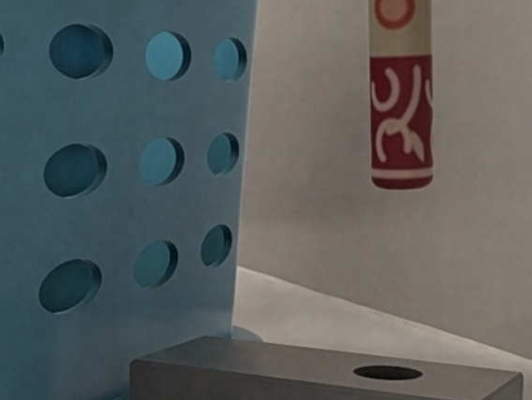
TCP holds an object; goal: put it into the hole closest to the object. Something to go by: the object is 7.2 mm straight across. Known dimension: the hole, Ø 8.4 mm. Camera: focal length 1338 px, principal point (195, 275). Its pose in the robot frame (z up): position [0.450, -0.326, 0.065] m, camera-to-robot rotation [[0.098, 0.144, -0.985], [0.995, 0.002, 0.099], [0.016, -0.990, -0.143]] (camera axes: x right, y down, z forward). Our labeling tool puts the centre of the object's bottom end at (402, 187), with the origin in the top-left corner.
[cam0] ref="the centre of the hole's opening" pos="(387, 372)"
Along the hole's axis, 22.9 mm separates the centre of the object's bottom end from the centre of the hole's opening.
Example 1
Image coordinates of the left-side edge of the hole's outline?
(352, 371)

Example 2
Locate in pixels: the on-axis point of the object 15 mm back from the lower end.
(400, 59)

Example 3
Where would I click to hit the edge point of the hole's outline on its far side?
(388, 365)

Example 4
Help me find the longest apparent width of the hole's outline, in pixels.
70 px

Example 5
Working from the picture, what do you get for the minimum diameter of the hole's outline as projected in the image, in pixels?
15 px

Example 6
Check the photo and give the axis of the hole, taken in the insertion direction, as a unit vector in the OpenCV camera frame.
[-0.02, 0.99, 0.14]

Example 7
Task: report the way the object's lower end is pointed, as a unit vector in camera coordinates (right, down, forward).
[0.04, 0.98, 0.18]

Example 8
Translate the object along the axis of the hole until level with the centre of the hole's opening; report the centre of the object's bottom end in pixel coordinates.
(395, 375)

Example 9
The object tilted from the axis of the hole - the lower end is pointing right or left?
Right

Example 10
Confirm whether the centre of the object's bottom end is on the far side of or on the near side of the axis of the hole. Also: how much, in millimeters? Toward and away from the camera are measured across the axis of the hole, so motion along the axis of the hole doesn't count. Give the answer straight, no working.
Near side, 2 mm

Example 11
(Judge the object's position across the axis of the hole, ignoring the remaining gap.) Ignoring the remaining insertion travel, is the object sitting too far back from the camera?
No.

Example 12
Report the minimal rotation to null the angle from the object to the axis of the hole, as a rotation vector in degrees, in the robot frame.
[-4, -2, 0]

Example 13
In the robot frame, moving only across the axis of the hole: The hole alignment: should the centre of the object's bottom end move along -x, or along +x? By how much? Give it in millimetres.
-x, 2 mm

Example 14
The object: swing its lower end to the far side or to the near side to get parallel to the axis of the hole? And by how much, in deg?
Near side, 3°

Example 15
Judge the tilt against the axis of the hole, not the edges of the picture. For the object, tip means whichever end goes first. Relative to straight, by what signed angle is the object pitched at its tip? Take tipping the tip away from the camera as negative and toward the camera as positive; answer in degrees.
-3°

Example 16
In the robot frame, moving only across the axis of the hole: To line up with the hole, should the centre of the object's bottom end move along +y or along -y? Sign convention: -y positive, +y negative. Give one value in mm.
0

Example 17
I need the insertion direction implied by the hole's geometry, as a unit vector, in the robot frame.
[0.00, 0.00, -1.00]

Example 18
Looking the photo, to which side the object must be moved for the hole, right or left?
Left

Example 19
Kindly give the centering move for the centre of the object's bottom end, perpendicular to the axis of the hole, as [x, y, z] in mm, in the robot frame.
[-1.8, -0.5, 0.0]
